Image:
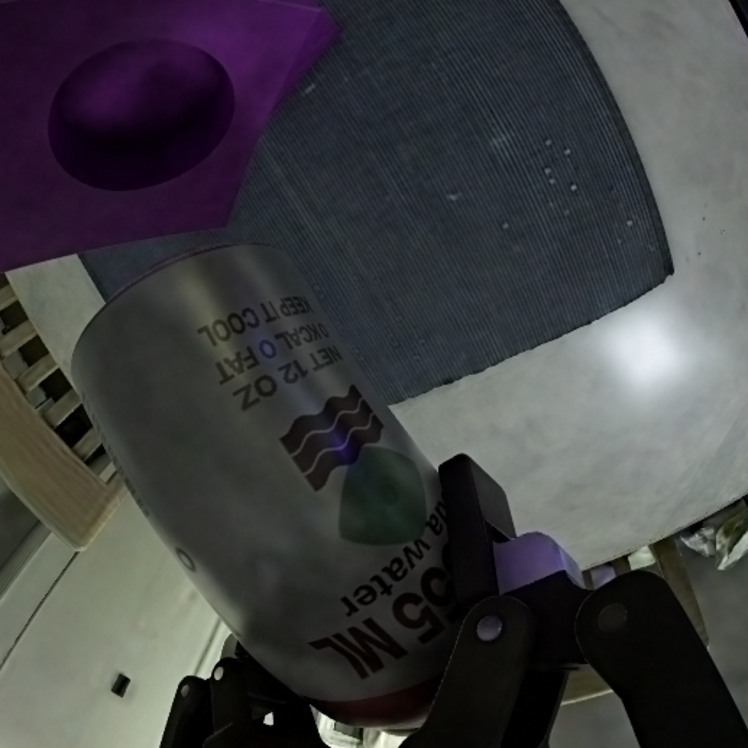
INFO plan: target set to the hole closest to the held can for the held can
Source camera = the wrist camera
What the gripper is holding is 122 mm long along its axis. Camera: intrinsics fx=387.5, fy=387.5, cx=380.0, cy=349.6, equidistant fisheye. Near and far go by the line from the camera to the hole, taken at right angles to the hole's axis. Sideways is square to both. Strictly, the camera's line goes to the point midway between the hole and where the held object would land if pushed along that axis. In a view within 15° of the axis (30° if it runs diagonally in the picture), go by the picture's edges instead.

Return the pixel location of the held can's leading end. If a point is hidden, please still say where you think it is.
(174, 309)
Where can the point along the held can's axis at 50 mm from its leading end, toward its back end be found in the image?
(275, 472)
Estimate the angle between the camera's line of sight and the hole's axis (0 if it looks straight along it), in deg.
39°
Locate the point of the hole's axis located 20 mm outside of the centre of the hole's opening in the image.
(143, 160)
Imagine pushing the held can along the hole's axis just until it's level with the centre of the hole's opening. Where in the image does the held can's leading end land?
(142, 124)
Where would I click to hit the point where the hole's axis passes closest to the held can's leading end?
(171, 309)
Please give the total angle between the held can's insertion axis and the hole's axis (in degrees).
13°
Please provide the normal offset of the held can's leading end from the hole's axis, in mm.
1.1 mm
